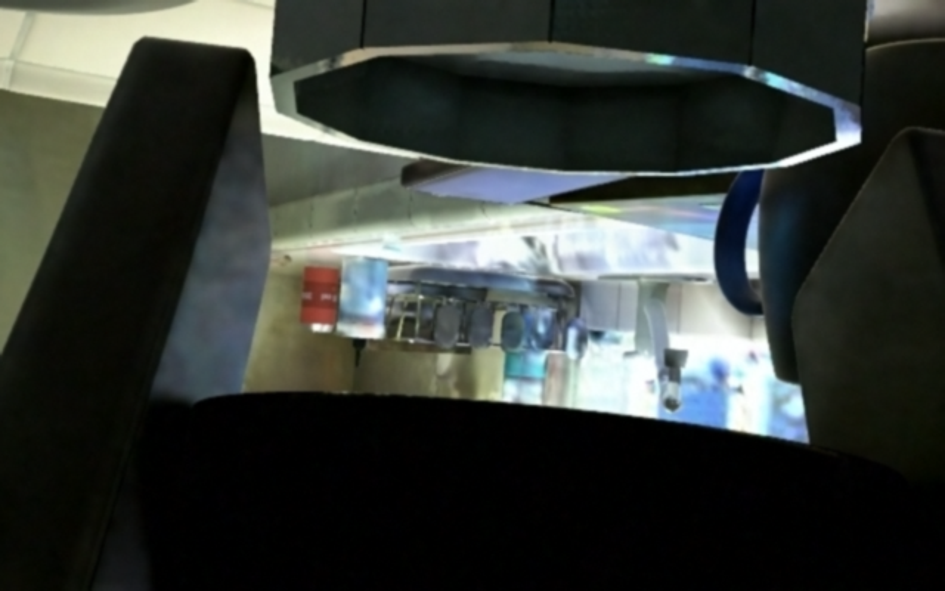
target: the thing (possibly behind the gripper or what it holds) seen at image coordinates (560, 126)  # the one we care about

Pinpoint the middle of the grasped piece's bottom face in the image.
(537, 451)
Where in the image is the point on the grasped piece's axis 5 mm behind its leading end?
(530, 530)
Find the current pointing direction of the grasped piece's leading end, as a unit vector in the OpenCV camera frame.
[0.11, -0.96, 0.24]
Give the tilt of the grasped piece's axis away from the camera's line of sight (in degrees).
85°
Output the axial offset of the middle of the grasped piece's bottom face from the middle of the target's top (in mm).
21 mm
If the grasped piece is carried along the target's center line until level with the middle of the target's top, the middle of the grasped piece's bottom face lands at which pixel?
(561, 125)
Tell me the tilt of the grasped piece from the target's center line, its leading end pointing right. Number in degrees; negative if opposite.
1
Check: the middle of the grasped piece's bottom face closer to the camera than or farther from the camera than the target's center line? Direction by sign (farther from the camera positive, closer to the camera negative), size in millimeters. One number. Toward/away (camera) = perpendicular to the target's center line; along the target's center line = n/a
-1
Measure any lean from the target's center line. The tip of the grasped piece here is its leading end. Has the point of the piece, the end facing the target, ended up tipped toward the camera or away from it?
Away from it
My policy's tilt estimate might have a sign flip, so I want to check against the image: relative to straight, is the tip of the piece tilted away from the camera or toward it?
The tip is tilted away from the camera.
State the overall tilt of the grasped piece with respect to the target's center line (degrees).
12°
